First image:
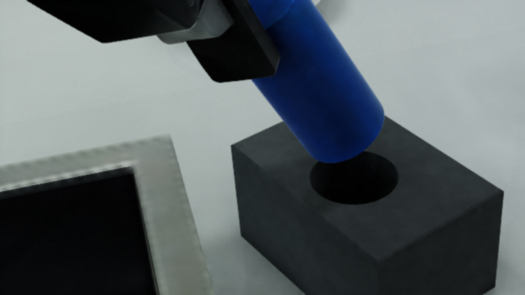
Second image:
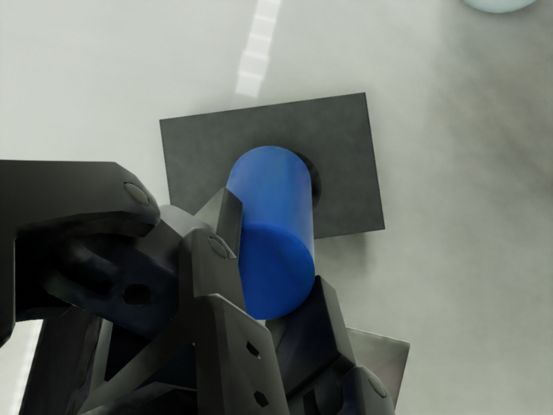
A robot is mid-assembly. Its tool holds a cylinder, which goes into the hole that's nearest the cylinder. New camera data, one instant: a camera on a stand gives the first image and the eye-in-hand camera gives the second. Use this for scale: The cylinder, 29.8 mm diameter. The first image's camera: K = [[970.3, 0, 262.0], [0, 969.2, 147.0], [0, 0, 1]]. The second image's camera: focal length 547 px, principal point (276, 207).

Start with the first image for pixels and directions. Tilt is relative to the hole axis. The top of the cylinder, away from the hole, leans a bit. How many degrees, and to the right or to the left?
24.9° to the left
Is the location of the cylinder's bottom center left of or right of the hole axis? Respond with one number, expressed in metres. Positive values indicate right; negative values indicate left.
-0.0026
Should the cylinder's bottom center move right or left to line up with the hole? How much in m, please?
Right, 0.0026 m
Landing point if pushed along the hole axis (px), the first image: (346, 169)
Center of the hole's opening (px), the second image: (282, 187)
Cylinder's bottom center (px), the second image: (269, 184)
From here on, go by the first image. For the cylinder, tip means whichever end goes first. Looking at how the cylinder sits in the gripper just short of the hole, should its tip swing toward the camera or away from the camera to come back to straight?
Its tip should swing 11.8° toward the camera.
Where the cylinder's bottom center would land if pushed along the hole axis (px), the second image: (269, 187)
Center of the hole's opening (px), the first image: (353, 176)
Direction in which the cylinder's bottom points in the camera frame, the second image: [0.03, -0.43, 0.90]
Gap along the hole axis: 0.0172 m
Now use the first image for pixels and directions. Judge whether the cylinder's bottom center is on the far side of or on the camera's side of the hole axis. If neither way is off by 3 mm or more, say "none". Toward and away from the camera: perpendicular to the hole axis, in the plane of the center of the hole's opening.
Far side
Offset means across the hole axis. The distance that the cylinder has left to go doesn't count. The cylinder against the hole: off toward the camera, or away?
away
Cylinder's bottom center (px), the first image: (344, 128)
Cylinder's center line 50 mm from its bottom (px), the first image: (272, 28)
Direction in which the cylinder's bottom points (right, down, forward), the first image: [0.49, 0.60, 0.63]
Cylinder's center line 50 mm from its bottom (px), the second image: (262, 254)
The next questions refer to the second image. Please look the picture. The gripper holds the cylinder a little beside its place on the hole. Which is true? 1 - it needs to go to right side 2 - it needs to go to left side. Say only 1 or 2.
1
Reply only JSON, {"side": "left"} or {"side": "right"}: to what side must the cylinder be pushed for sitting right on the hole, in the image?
{"side": "right"}
